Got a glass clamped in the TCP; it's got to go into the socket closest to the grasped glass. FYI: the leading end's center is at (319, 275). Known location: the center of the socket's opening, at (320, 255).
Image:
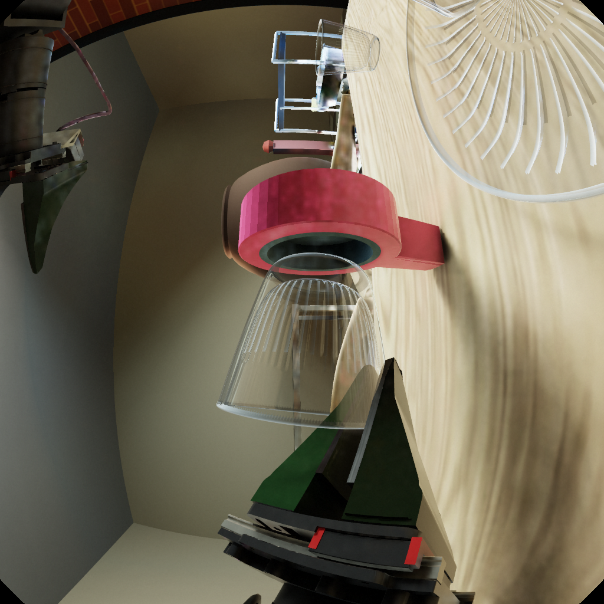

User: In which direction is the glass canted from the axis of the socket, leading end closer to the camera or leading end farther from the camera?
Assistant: farther
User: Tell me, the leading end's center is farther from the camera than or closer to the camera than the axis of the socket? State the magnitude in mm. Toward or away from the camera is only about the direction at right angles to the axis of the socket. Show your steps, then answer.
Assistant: Leading end at (319, 275), socket at (320, 255)
Gap along the axis ≈ 16.4 mm
Pushed straight in, it lands at (318, 248)
Its miss has a component of 7.0 px closer to the camera
Scale that way ≈ 0.53 px/mm
Offset = 7.0 / 0.53 = 13.2 mm
So: closer, 13.2 mm
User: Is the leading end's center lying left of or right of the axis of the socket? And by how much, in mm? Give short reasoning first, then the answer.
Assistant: Leading end at (319, 275), socket at (320, 255)
Gap along the axis ≈ 16.4 mm
Pushed straight in, it lands at (318, 248)
Its miss has a component of 1.5 px left
Scale that way ≈ 1.65 px/mm
Offset = 1.5 / 1.65 = 0.9 mm
So: left, 0.9 mm
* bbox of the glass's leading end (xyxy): [270, 251, 367, 293]
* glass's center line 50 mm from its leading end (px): (310, 363)
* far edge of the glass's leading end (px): (318, 293)
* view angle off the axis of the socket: 72 degrees
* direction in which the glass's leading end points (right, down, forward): [0.11, -0.94, 0.33]
